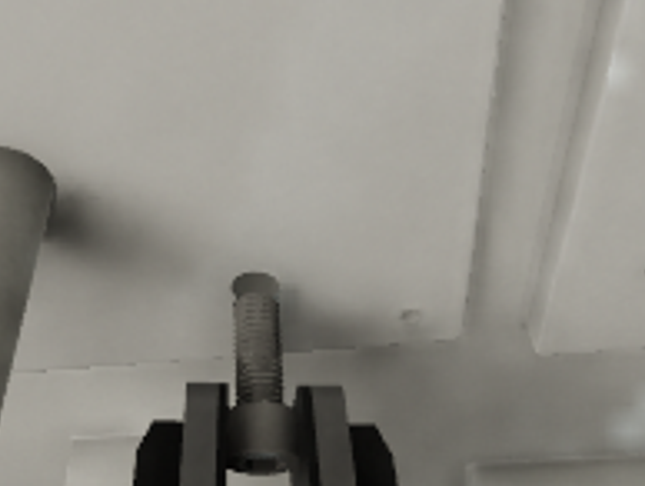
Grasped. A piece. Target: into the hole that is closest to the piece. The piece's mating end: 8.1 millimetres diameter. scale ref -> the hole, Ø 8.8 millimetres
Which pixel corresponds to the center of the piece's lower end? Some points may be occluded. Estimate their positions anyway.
(256, 303)
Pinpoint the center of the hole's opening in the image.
(255, 287)
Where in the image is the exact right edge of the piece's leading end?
(279, 302)
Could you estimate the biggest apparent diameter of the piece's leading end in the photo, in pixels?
45 px
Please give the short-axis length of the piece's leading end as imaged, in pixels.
21 px
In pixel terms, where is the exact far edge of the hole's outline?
(255, 301)
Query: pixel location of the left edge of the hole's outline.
(231, 288)
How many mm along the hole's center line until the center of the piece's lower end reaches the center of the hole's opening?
5.1 mm
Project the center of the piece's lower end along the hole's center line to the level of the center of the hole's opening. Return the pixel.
(255, 281)
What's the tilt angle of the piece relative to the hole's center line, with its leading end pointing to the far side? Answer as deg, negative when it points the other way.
-9
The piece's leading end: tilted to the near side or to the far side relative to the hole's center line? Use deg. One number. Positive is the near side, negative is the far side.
9
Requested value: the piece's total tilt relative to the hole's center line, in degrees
9°
